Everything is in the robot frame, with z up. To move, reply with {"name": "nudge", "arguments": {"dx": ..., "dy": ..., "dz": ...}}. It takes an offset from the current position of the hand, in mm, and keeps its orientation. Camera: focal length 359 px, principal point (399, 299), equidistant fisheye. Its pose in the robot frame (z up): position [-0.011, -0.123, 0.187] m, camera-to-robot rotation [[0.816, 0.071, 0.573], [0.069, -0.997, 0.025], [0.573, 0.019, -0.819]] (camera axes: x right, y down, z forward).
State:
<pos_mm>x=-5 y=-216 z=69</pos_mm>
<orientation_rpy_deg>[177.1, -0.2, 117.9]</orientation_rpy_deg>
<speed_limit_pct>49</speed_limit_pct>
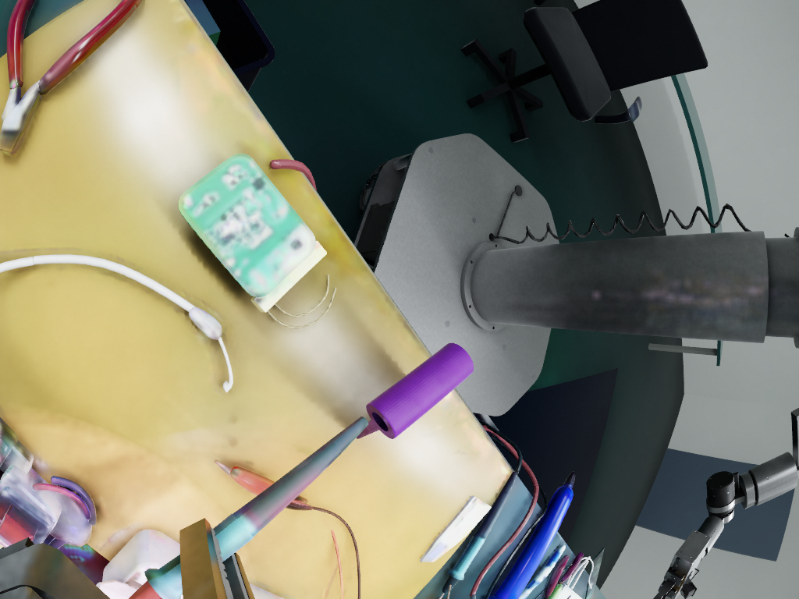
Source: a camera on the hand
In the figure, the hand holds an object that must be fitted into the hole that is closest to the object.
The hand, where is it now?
x=-5 y=-216 z=69
